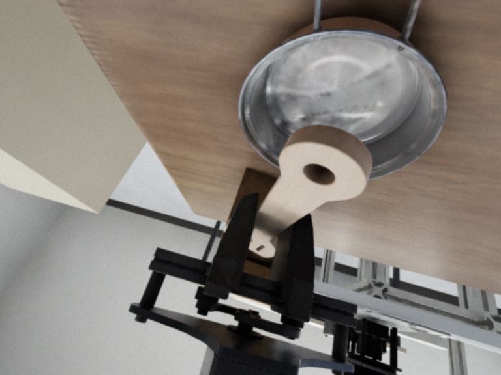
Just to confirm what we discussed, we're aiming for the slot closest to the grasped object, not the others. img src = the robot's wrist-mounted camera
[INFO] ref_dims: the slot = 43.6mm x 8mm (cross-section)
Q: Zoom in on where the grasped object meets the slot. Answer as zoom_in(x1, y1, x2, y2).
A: zoom_in(160, 140, 350, 330)
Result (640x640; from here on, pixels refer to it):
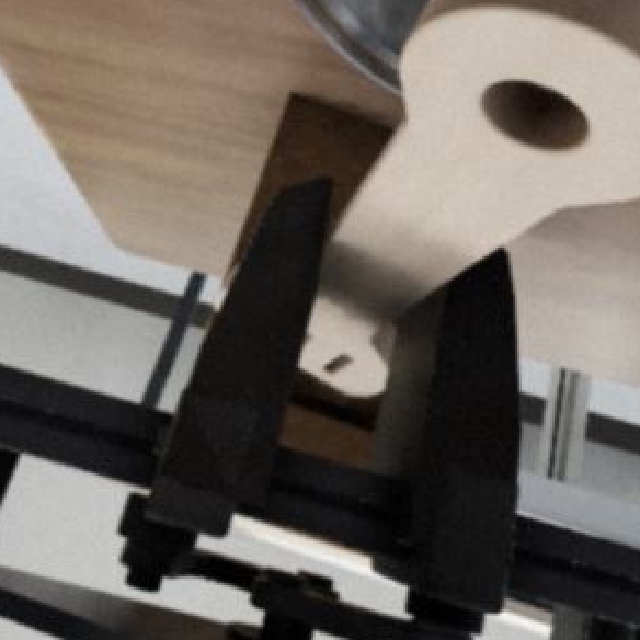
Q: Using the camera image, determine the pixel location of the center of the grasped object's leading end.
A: [290, 346]
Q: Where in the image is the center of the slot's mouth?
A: [313, 394]
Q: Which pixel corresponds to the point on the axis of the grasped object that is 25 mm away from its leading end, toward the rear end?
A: [307, 328]
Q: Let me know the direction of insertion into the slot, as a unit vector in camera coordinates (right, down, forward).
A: [-0.20, 0.43, 0.88]
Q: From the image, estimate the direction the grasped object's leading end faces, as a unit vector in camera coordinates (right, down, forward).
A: [-0.17, 0.37, 0.91]
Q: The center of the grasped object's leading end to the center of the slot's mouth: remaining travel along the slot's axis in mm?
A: 5.0 mm
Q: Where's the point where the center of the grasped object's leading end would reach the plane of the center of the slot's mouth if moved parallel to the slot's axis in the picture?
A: [286, 350]
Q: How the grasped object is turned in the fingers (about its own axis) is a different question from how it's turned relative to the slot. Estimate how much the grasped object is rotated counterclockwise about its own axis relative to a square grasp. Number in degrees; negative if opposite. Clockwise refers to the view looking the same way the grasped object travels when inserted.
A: -13.3
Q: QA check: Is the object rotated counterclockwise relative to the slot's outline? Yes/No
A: No
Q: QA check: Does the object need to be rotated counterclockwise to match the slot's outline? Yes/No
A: Yes
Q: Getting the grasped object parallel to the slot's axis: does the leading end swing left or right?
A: left
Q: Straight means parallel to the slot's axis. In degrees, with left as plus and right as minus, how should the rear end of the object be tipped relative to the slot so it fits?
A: -1.7°
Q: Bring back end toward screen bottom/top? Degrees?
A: Toward screen top, 3.6°
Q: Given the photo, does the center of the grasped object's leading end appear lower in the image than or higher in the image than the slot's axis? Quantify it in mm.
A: 10.8 mm higher
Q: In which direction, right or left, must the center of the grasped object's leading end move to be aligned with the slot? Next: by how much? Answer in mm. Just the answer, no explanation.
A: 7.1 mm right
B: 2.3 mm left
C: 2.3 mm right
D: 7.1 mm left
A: A
